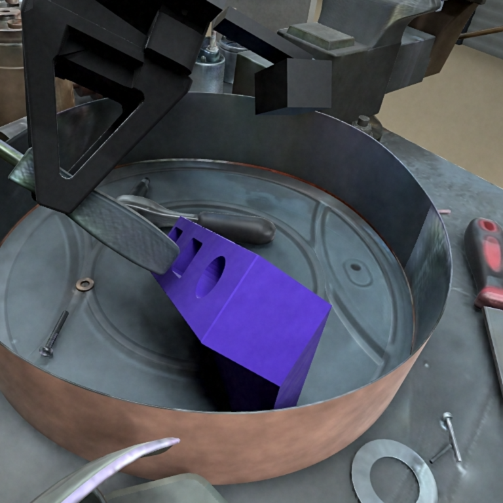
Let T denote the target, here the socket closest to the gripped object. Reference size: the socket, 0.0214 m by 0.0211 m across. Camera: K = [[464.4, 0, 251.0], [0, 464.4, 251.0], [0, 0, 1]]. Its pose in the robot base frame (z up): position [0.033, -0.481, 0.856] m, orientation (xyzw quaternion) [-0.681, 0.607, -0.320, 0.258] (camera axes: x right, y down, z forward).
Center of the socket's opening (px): [186, 257]
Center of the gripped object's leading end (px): [171, 261]
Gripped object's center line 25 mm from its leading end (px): [129, 233]
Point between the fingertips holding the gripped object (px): [50, 207]
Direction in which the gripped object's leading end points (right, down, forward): [0.74, 0.54, 0.40]
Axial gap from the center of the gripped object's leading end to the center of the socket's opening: 0.68 cm
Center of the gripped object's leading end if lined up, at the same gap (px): [175, 250]
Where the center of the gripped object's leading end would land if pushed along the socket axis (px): [182, 267]
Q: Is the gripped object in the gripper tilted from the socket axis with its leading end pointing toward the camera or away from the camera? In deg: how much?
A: 0°
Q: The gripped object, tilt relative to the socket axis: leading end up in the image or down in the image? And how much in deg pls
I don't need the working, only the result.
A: 2° down
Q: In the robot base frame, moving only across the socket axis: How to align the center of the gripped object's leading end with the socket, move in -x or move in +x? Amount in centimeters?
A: 0.66 cm +x
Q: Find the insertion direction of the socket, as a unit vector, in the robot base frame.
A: [0.00, -0.83, -0.55]
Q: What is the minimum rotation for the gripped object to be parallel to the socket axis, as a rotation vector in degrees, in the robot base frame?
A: [-1, -1, 1]
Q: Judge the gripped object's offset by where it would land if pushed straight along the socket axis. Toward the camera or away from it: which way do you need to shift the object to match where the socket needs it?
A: Away
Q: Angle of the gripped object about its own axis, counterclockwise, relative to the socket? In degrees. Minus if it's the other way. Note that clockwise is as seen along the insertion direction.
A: -3
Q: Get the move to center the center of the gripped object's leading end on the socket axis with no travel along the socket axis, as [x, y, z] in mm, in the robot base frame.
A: [6.6, -1.2, 1.7]
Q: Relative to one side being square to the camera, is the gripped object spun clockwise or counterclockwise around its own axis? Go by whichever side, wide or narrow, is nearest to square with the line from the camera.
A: Clockwise
